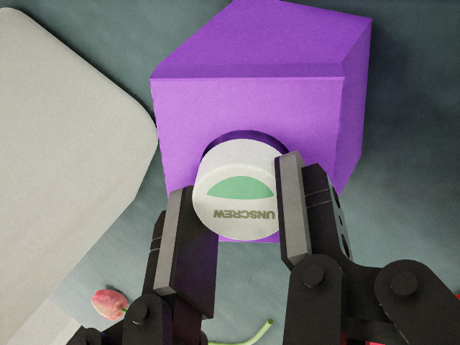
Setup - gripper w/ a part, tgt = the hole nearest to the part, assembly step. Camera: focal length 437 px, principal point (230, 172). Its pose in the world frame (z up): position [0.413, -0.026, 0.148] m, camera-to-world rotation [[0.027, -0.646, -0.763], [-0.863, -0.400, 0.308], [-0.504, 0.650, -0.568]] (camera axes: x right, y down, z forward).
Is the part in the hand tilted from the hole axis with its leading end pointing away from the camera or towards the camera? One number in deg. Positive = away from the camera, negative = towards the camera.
-2
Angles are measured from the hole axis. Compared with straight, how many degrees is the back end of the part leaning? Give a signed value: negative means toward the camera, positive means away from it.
+2°
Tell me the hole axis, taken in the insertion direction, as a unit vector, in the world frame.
[-0.26, 0.40, -0.88]
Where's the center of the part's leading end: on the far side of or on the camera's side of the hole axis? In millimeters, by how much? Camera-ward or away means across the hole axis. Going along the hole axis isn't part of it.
0 mm
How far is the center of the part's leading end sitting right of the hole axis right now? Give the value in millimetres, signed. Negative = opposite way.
0
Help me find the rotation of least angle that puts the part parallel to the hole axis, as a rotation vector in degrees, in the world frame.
[1, 2, 1]
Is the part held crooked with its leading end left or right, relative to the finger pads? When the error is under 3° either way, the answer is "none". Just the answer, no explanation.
none
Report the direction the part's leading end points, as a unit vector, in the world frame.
[-0.22, 0.38, -0.90]
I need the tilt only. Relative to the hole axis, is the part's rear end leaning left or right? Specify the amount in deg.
1° left
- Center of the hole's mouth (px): (246, 171)
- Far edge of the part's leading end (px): (241, 214)
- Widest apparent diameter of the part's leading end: 95 px
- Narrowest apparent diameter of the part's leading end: 75 px
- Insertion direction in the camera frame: [0.09, -0.56, 0.82]
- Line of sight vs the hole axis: 34°
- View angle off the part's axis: 38°
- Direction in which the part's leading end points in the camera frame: [0.12, -0.59, 0.80]
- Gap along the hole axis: 4 mm
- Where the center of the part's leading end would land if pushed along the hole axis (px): (246, 172)
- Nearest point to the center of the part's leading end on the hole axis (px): (246, 178)
